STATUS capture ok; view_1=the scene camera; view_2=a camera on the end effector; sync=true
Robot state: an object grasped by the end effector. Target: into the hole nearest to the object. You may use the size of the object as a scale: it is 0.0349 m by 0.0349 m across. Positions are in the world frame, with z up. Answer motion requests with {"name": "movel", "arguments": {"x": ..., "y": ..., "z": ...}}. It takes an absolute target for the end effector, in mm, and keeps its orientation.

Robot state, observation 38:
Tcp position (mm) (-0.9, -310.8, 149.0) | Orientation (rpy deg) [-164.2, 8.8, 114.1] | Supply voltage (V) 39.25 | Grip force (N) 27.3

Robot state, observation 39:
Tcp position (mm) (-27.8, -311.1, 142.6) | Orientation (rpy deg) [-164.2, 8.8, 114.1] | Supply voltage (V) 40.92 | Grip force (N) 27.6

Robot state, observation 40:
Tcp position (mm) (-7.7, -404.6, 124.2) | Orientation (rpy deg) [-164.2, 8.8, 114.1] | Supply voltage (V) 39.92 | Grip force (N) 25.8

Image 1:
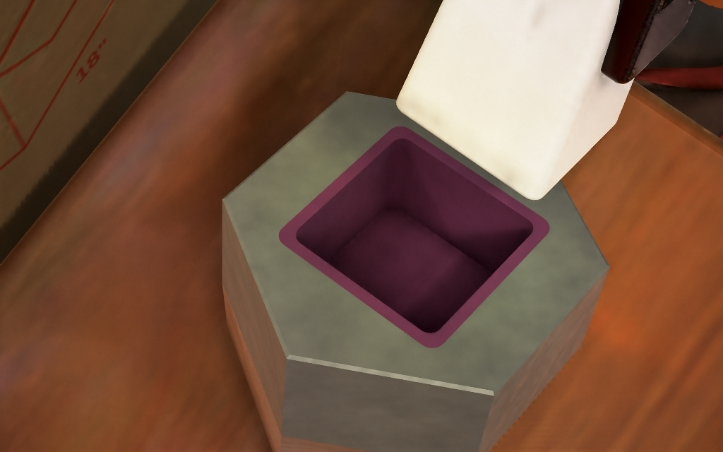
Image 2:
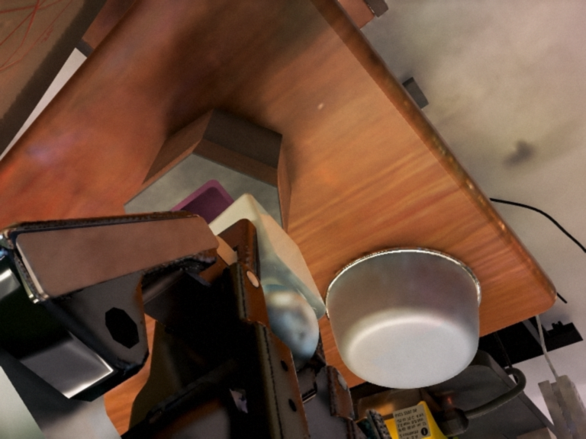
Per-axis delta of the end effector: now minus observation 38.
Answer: (-6.8, -93.8, -24.8)
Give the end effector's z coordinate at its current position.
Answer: 124.2 mm
